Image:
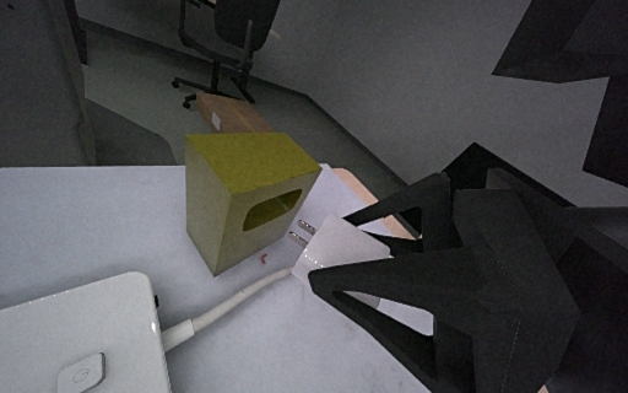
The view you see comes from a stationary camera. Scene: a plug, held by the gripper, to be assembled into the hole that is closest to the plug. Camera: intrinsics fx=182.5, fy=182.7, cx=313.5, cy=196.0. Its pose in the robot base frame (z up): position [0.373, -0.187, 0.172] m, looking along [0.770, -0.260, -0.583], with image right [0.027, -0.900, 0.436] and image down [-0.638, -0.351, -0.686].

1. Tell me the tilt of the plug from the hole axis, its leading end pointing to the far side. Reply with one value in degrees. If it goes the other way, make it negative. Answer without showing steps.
-5

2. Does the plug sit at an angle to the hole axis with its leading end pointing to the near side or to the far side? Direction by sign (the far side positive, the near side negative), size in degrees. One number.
-5

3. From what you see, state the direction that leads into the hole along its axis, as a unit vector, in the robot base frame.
[0.65, 0.76, 0.00]

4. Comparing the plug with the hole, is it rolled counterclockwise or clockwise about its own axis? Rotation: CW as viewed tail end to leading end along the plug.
counterclockwise

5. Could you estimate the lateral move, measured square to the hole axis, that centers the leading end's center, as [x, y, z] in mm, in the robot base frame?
[0.9, -0.8, -3.7]

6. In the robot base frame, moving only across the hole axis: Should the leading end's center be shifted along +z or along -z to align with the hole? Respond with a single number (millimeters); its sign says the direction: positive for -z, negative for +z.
3.7

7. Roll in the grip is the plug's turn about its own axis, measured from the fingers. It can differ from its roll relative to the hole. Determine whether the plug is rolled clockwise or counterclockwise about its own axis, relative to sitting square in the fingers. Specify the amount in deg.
8° counterclockwise

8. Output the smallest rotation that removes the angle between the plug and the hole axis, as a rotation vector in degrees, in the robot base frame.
[5, -4, -15]

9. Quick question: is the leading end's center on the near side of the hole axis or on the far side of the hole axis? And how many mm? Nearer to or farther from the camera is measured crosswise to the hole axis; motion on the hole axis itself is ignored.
Can't tell exactly from this view: somewhere between 7.0 mm to the near side and 3.0 mm to the far side. I'd look again from closer, or from another side.

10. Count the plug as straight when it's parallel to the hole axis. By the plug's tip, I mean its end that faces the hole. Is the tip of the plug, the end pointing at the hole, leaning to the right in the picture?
No

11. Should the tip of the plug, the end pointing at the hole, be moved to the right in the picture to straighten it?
Yes

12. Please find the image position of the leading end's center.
(293,227)

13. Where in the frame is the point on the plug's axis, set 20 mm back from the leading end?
(317,243)

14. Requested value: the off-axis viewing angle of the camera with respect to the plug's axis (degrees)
80

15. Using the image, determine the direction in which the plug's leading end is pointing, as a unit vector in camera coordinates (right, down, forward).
[-0.84, -0.51, 0.16]

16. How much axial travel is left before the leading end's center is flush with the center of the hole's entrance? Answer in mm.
21.2 mm

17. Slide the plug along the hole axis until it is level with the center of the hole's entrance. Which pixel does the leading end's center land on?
(275,206)

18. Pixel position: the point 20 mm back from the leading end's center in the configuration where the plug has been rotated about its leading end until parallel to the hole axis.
(311,249)
